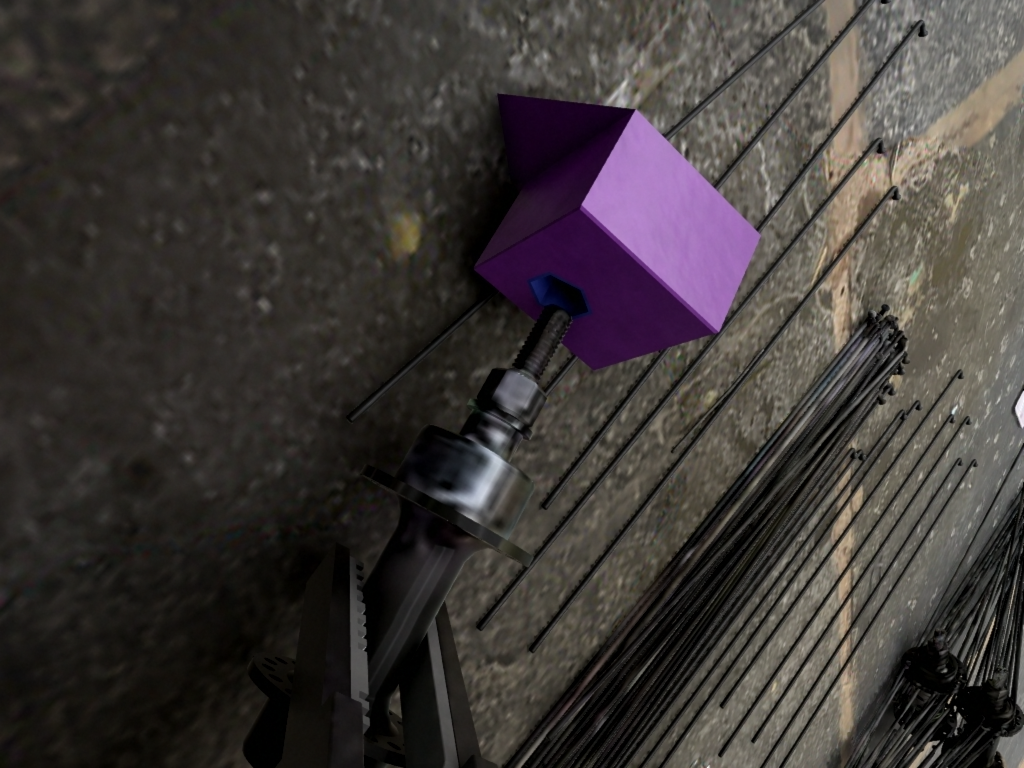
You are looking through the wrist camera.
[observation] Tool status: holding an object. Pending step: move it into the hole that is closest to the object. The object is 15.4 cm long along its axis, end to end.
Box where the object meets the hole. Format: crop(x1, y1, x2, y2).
crop(420, 190, 740, 510)
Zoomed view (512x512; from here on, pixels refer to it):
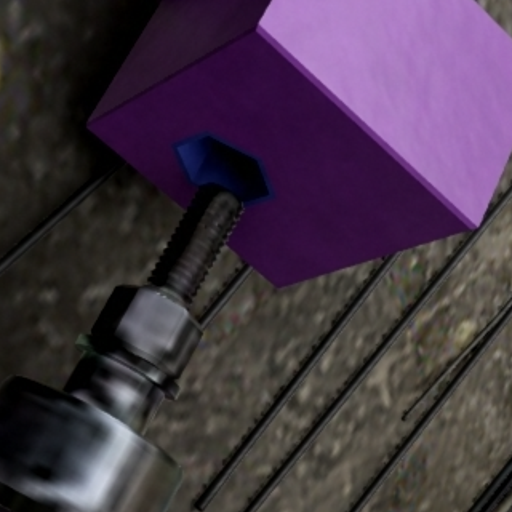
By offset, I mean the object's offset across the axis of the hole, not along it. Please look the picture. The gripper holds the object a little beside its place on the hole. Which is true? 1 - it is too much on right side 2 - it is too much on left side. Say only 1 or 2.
1
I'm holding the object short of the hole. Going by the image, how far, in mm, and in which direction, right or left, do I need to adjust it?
1.7 mm, left
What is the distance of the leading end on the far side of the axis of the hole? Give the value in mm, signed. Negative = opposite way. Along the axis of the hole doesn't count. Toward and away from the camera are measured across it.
1.9
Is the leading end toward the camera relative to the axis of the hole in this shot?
no
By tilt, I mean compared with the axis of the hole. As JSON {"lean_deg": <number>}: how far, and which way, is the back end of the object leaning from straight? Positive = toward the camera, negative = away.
{"lean_deg": -15}
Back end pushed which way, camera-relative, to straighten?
Toward the camera.
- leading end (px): x=223, y=193
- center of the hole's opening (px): x=223, y=171
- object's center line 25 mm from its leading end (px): x=142, y=341
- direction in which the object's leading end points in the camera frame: [0.48, -0.86, 0.19]
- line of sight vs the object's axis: 73°
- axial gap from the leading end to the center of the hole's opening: 2.1 mm
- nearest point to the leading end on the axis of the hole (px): x=217, y=182
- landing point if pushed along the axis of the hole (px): x=229, y=182
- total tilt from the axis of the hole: 15°
